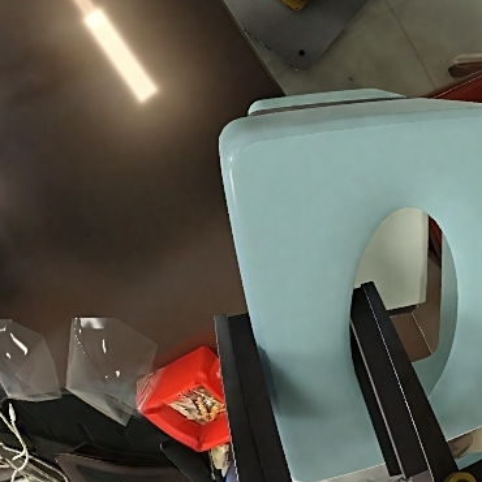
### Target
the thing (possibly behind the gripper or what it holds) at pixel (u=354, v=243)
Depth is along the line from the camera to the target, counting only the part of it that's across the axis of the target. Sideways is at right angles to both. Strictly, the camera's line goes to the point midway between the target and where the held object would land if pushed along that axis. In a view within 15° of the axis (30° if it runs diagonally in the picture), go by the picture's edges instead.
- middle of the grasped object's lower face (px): (352, 263)
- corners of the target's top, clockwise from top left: (259, 165), (428, 145), (426, 303), (285, 329)
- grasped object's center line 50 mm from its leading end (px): (390, 308)
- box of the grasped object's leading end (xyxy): [215, 96, 440, 400]
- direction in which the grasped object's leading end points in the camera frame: [-0.19, -0.25, 0.95]
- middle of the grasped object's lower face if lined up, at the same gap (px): (363, 258)
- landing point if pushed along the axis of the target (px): (344, 248)
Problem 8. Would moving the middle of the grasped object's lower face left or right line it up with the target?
right
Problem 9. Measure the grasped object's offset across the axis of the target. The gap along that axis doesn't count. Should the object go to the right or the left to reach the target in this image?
The right
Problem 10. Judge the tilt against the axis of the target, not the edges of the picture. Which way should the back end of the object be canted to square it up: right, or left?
It should be canted left.
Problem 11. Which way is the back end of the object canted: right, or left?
It's canted right.
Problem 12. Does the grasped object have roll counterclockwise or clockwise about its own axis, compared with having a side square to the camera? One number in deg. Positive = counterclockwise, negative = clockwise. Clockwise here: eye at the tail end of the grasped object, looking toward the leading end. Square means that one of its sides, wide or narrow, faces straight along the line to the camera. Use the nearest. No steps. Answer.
-32
